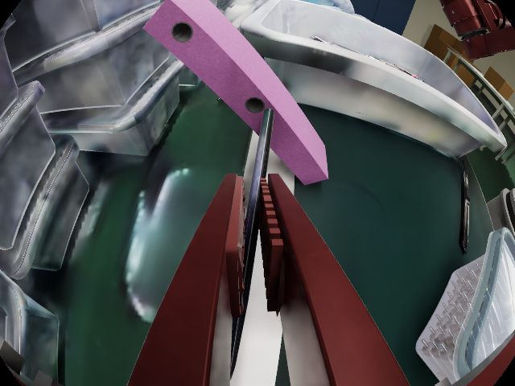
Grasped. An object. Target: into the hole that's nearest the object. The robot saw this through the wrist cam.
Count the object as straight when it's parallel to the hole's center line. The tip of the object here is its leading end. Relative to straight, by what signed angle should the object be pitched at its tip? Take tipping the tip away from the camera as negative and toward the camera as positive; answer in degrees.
-9°

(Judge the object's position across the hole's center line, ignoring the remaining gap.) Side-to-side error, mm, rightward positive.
7.7 mm
